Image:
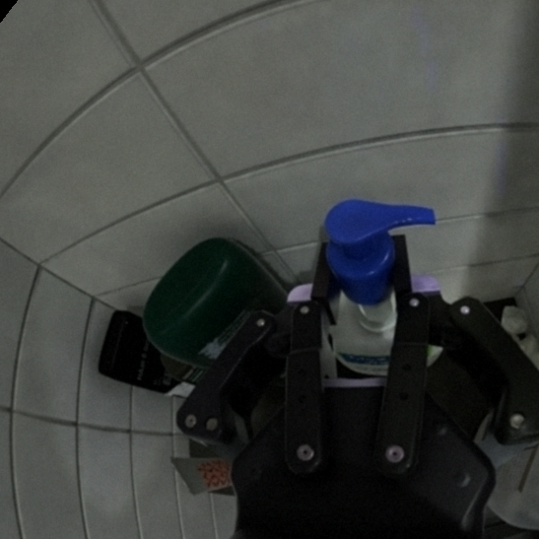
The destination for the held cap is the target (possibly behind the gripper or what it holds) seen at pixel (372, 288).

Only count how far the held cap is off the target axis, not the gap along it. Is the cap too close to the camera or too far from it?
Too close
